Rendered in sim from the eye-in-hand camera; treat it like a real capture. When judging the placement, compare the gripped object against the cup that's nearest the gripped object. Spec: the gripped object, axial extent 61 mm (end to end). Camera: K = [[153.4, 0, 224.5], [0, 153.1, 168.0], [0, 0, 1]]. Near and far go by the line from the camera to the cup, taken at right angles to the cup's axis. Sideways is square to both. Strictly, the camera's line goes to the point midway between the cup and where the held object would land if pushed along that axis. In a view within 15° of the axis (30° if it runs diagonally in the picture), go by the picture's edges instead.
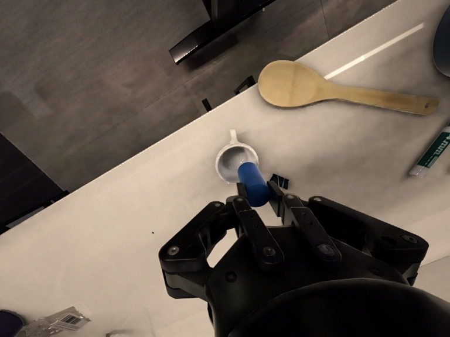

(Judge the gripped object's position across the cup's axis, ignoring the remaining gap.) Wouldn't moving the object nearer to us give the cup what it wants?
Yes
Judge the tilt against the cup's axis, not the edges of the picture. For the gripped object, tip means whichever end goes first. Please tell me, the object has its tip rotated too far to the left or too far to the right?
Too far to the right.
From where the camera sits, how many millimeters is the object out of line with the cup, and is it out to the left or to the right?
9.5 mm, to the right
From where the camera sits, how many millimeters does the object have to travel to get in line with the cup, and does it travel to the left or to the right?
9.5 mm, to the left
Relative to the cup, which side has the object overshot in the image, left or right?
Right
